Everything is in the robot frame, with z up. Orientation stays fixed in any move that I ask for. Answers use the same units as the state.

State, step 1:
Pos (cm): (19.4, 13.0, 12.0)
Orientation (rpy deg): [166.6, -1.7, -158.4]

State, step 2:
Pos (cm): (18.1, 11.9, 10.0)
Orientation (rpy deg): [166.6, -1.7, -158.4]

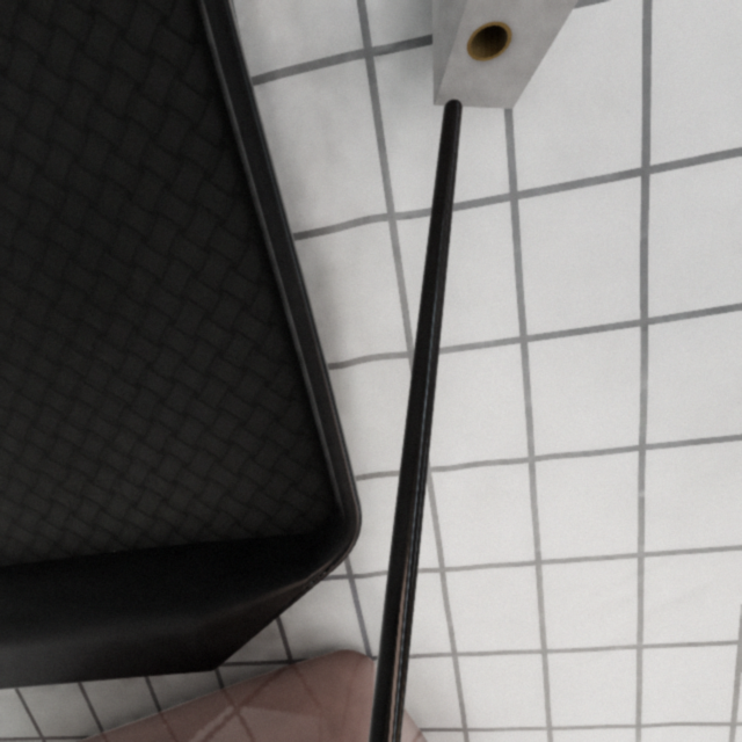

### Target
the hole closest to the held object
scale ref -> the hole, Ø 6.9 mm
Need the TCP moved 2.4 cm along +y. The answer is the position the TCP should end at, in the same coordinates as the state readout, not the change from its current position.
(18.1, 14.3, 10.0)
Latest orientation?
[166.6, -1.7, -158.4]
